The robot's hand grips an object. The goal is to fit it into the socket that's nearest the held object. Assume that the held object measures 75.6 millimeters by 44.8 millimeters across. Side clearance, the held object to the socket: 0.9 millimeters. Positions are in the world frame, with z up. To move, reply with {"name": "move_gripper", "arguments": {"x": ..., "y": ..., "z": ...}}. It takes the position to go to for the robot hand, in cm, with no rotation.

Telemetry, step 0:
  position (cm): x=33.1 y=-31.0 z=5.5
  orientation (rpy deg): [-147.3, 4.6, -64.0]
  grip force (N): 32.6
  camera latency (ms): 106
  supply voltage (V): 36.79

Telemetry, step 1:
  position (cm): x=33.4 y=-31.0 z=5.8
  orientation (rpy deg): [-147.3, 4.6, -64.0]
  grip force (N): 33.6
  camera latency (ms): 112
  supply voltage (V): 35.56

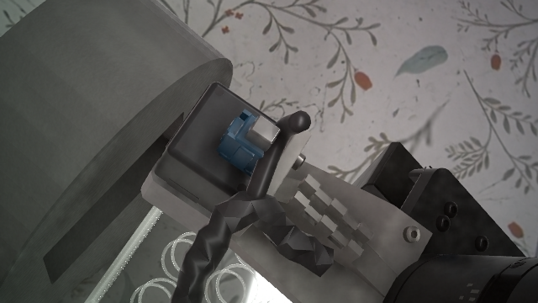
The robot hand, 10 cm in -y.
{"name": "move_gripper", "arguments": {"x": 33.4, "y": -41.0, "z": 5.8}}
